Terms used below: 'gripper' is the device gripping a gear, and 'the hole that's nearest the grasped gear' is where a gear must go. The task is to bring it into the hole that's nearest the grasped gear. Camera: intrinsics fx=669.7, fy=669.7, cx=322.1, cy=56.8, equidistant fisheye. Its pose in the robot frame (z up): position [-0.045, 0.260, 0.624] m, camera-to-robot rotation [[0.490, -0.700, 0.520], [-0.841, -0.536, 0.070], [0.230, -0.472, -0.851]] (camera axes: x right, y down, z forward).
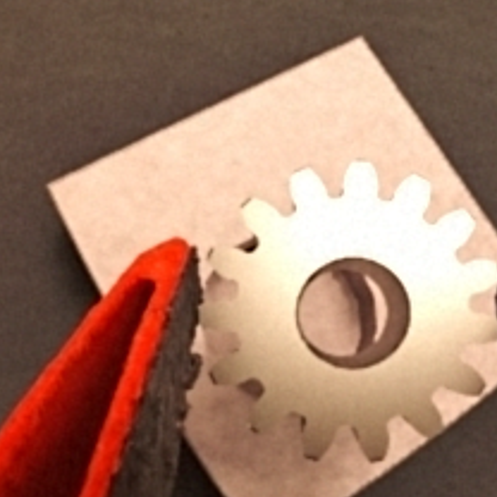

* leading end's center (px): (342, 312)
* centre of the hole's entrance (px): (290, 316)
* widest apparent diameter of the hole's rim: 179 px
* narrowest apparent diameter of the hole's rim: 172 px
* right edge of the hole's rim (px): (377, 318)
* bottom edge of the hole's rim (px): (289, 405)
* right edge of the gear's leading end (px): (464, 312)
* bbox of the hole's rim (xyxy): [199, 230, 377, 405]
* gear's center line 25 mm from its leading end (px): (353, 312)
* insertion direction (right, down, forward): [-0.23, 0.47, 0.85]
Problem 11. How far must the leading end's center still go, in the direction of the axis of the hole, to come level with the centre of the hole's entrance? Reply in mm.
Unclear when looking along the axis: probably 52 to 70 mm. A look from the side would settle it.
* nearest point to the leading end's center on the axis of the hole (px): (349, 280)
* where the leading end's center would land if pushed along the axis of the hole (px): (285, 338)
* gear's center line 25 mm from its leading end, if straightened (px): (389, 290)
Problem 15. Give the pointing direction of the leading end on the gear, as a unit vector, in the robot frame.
[0.21, -0.11, -0.97]
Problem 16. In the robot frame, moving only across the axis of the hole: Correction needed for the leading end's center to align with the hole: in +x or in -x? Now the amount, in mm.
+x, 5.6 mm
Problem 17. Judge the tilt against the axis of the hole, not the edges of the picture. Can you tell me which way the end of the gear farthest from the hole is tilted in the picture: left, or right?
Left
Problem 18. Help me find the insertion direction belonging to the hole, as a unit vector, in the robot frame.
[0.00, 0.00, -1.00]
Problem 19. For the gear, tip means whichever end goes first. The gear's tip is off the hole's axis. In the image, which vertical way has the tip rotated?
Up
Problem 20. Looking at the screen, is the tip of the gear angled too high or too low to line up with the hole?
Too high
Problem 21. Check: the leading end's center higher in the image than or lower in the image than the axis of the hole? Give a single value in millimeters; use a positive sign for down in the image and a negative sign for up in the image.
5.8
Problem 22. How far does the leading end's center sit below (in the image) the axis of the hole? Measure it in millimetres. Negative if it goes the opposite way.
5.8
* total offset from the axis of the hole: 5.9 mm
